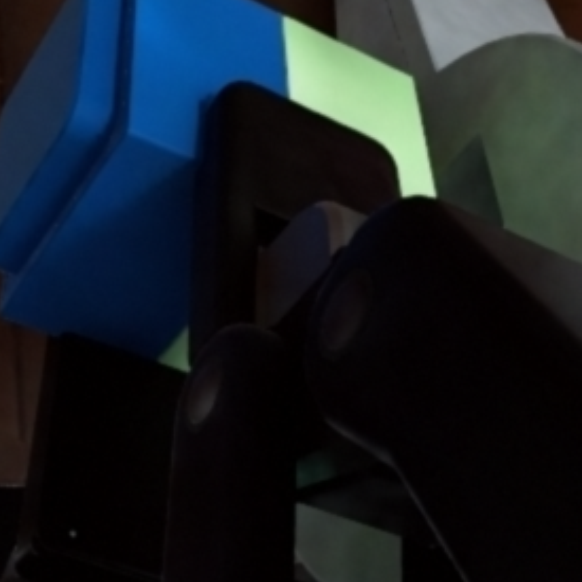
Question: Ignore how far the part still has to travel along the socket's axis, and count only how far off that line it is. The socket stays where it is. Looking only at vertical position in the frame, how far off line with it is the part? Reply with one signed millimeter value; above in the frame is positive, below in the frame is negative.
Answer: +3.5 mm

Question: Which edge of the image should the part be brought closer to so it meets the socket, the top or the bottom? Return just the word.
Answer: bottom

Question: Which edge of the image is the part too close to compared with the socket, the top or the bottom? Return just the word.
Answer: top

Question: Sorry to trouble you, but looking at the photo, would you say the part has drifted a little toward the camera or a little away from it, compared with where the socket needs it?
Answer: away

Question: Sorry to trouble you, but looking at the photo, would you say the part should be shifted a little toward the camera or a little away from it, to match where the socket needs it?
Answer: toward
